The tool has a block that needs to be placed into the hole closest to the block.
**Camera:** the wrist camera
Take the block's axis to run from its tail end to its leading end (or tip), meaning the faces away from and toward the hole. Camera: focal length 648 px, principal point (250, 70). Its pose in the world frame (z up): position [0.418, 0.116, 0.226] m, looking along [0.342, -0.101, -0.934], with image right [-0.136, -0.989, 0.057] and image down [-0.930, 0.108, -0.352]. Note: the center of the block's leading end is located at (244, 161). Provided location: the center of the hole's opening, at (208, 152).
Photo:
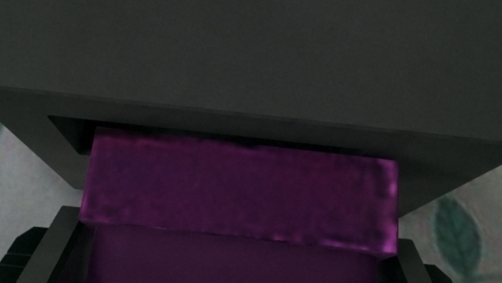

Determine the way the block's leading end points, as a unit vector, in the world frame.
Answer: [0.97, -0.23, -0.02]

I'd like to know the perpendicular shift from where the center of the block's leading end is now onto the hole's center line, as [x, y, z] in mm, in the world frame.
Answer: [2.0, 8.4, -1.9]

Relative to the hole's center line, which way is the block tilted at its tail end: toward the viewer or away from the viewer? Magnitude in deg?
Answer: 1° toward

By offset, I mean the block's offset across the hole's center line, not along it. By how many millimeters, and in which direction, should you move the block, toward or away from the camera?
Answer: 2.0 mm away from the camera

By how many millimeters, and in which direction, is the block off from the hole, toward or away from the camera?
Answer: 2.0 mm toward the camera

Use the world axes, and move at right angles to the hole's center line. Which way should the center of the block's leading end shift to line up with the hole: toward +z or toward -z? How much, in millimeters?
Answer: 1.9 mm -z

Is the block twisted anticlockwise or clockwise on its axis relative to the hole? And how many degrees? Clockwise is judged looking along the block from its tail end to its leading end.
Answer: 1° clockwise

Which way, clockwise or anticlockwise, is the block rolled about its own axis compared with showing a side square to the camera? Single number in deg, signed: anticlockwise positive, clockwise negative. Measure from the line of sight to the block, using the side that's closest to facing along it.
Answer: -2
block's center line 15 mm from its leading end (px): (237, 227)
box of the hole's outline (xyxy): [45, 114, 368, 182]
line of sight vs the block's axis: 76°
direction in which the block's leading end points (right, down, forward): [0.10, -0.92, 0.37]
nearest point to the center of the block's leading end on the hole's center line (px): (207, 159)
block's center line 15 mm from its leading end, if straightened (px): (237, 227)
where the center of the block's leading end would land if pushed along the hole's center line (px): (245, 154)
